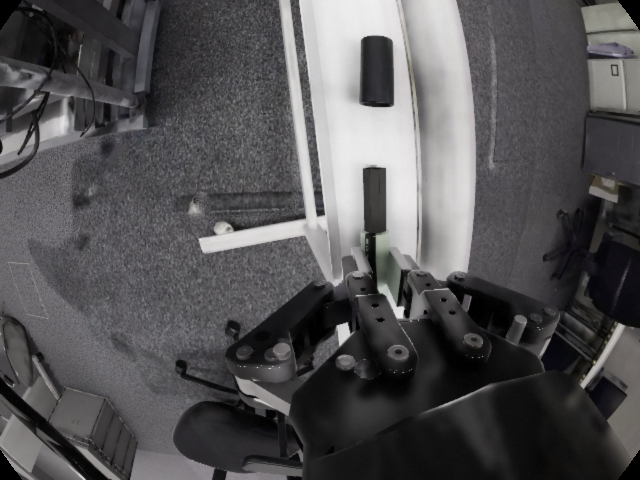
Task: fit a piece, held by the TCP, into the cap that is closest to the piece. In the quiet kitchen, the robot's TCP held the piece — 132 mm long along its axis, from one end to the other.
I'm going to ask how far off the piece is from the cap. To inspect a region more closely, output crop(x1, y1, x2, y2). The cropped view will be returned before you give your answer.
crop(320, 70, 500, 250)
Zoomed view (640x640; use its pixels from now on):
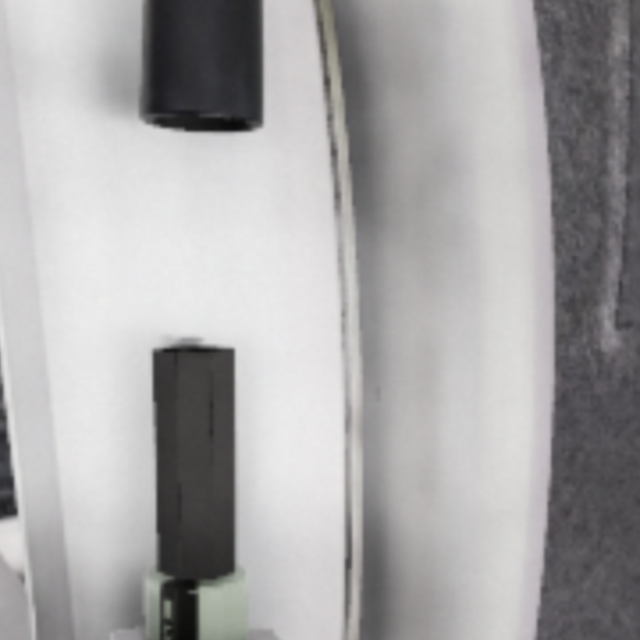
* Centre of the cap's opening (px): [201, 123]
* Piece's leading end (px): [192, 348]
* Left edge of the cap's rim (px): [151, 121]
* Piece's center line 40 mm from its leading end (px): [196, 590]
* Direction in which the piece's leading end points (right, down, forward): [-0.07, -0.94, -0.33]
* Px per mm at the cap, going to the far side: 1.0
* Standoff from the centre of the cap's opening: 36 mm
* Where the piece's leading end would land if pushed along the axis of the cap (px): [200, 125]
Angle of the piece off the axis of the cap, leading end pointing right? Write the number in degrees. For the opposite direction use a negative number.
-4.8
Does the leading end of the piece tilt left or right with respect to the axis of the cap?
Left
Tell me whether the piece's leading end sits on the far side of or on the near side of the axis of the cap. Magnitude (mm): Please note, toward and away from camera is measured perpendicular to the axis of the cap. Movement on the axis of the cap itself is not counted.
Can't tell exactly from this view: somewhere between 11 mm to the near side and 4 mm to the far side. A closer look or another angle would help.
